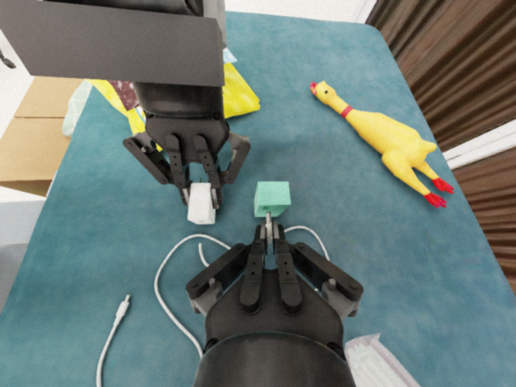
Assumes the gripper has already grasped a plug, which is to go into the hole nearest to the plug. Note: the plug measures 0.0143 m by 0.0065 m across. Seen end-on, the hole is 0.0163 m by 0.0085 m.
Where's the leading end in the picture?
(268, 212)

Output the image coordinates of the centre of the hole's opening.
(266, 207)

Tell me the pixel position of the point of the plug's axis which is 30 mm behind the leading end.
(269, 237)

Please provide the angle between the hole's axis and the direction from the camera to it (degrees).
77°

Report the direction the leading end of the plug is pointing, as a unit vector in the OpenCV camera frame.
[-0.04, -1.00, -0.03]

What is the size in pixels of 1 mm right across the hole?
0.8

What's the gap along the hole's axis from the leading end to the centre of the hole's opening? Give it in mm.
6 mm

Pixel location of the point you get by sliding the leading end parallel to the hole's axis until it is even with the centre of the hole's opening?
(268, 207)

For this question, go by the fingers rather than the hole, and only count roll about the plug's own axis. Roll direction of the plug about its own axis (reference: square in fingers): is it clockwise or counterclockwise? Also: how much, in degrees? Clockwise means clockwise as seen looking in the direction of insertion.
Unclear from this view: probably between 22° clockwise and 17° counterclockwise. I'd look again from closer, or from another side.

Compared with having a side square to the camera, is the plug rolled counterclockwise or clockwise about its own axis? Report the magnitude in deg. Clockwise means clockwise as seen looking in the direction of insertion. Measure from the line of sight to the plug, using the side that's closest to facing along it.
Unclear from this view: somewhere between 5° clockwise and 34° counterclockwise. A closer look or another angle would help.

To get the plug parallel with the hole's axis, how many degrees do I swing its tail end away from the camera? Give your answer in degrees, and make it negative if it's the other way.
-20

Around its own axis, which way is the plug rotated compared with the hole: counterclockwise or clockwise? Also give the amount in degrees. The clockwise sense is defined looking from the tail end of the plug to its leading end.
Can't tell exactly from this view: somewhere between 3° counterclockwise and 42° counterclockwise. A closer look or another angle would help.

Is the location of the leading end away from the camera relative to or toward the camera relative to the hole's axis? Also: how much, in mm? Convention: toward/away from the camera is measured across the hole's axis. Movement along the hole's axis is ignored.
Hard to tell from this view: somewhere between 21 mm toward and 1 mm away. A closer look or another angle would help.
